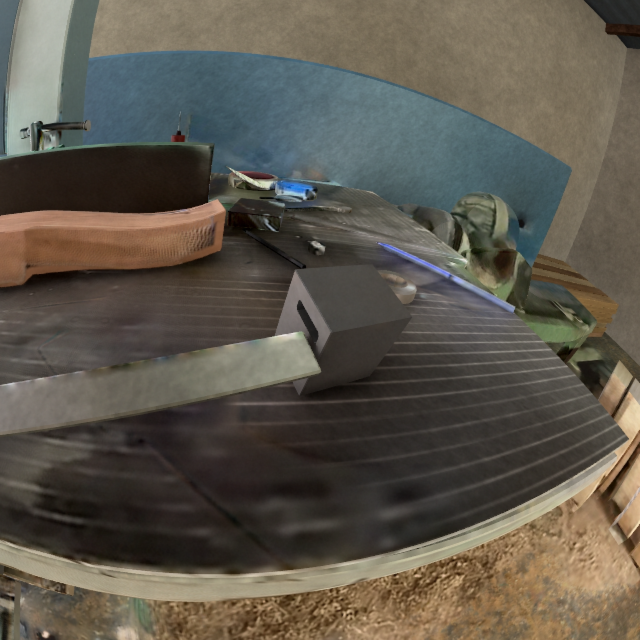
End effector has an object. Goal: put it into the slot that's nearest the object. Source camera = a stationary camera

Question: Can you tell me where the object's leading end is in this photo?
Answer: (312, 352)
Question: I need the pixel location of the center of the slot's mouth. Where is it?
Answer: (307, 320)
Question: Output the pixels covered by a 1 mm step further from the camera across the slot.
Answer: 1.0
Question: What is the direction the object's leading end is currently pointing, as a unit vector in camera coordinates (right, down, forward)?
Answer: [0.88, -0.18, 0.43]
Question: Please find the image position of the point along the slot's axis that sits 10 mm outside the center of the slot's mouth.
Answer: (286, 324)
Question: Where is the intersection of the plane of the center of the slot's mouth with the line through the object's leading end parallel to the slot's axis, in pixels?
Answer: (315, 352)
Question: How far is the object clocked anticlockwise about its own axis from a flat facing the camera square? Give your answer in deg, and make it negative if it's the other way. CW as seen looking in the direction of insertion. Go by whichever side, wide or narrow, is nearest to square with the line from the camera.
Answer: 19
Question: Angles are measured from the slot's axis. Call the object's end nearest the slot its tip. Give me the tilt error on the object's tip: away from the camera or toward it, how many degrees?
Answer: Toward the camera, 4°
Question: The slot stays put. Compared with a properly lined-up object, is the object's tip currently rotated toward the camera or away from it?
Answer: The tip is rotated 4° toward the camera.
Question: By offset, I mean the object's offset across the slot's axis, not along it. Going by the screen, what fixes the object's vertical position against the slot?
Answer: Bring it higher
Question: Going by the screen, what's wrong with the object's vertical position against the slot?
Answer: It's low
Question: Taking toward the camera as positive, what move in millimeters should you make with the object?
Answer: -2.3 mm
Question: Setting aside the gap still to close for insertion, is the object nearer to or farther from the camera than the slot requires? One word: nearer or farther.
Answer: nearer
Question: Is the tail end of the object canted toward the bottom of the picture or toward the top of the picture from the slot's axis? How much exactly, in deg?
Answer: 2° down
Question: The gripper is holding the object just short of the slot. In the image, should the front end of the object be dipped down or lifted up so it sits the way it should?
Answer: down
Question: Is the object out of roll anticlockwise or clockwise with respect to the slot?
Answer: clockwise
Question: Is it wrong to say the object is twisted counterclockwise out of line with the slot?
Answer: Yes
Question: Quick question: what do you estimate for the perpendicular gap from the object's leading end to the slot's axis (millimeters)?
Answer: 14.5
